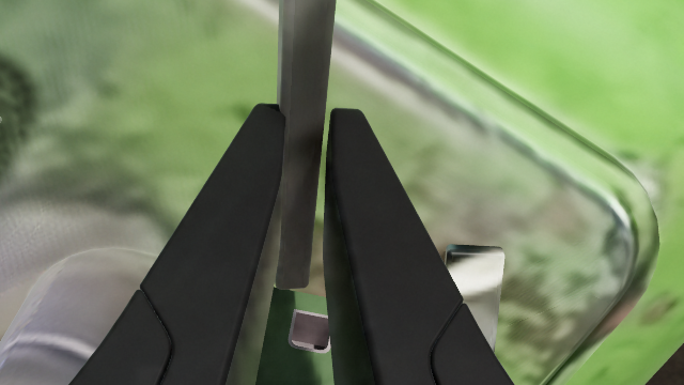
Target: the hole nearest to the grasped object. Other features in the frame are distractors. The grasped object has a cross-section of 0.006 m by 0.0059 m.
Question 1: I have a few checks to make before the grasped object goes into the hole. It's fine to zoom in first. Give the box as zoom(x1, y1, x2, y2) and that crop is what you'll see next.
zoom(190, 125, 450, 385)
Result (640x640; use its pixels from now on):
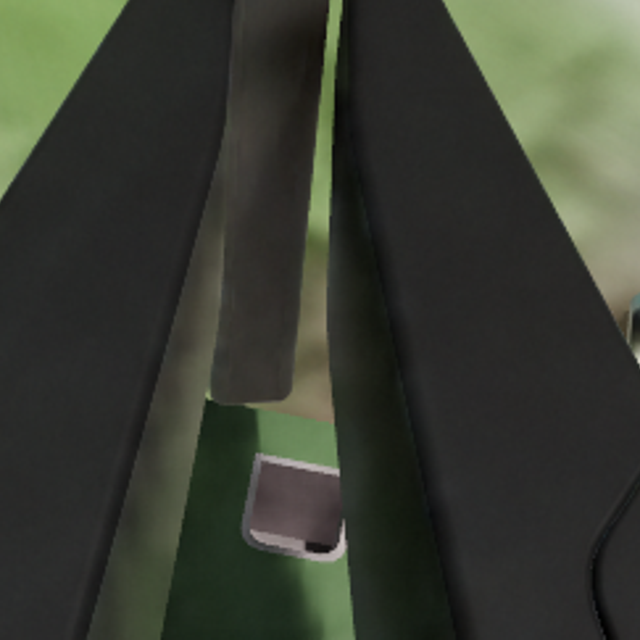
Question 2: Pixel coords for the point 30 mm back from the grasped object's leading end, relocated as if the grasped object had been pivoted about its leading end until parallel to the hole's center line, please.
(293, 108)
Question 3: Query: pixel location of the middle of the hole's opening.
(299, 508)
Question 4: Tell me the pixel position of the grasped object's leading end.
(248, 374)
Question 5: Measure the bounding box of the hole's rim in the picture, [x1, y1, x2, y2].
[246, 460, 350, 557]
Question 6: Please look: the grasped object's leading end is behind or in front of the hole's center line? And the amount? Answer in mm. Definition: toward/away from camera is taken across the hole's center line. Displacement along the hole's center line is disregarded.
Behind, 5.2 mm
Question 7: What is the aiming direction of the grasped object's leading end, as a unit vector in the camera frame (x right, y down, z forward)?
[-0.09, 0.62, 0.78]
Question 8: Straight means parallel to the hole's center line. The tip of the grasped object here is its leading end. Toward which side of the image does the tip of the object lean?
Right
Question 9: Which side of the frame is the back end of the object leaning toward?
Left
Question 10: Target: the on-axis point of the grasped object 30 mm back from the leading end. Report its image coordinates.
(264, 106)
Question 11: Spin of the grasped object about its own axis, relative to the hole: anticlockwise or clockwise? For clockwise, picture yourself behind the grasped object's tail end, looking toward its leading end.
Anticlockwise
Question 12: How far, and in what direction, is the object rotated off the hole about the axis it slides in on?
15 degrees counterclockwise
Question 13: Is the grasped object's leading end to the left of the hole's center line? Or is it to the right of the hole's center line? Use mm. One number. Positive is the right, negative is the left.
-5.5
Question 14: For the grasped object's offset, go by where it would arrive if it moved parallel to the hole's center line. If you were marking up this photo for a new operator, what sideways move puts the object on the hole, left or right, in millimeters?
Right, 5.5 mm
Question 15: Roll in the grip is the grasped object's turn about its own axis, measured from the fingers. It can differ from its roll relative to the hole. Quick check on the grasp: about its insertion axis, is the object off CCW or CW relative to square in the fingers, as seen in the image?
CCW
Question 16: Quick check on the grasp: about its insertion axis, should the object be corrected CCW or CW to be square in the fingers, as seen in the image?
CW
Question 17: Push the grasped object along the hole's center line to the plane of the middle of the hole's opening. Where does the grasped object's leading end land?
(238, 433)
